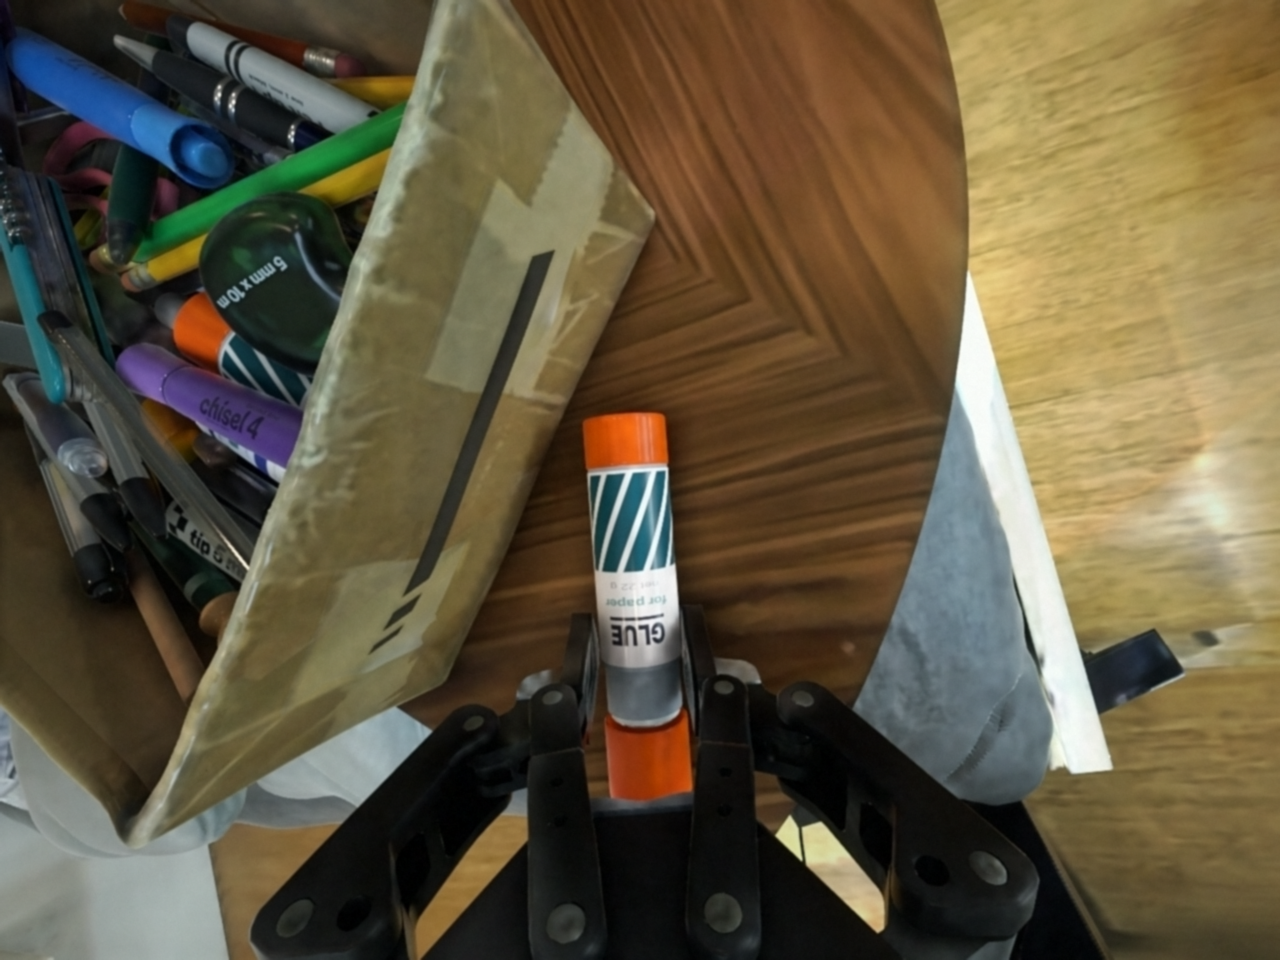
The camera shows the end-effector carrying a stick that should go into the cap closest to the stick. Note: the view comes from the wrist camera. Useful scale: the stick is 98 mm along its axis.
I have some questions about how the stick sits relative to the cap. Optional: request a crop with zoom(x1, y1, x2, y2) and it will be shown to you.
zoom(460, 460, 810, 810)
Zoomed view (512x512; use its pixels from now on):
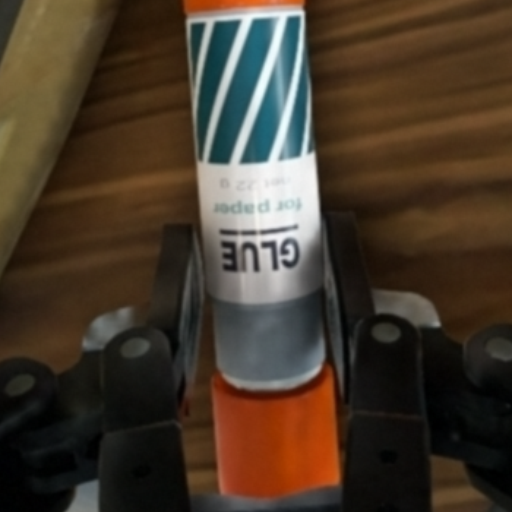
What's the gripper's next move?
It's lined up and straight, so guide it straight in.
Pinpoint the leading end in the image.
(272, 372)
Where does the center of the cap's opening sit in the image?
(271, 374)
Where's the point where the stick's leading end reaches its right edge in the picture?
(322, 368)
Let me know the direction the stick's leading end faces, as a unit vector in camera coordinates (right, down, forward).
[0.08, 1.00, -0.01]
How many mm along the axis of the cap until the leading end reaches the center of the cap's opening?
0.4 mm
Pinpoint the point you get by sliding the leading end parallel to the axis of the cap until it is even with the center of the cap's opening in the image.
(272, 374)
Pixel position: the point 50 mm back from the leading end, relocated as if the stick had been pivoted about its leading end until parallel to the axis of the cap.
(255, 150)
